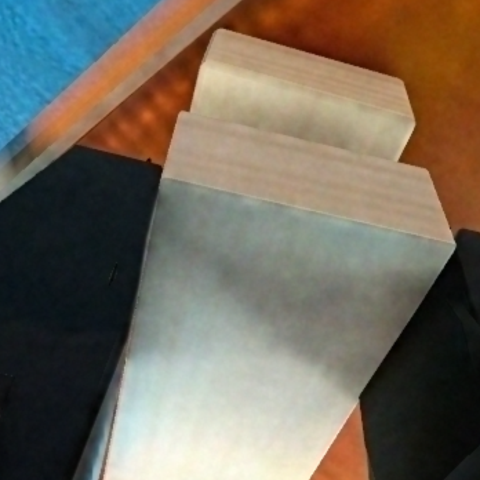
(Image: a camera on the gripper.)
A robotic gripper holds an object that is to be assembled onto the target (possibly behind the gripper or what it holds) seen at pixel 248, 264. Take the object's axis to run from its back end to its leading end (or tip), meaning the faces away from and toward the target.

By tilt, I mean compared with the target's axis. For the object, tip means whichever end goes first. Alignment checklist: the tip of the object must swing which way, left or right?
right
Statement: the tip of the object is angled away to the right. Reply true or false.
false
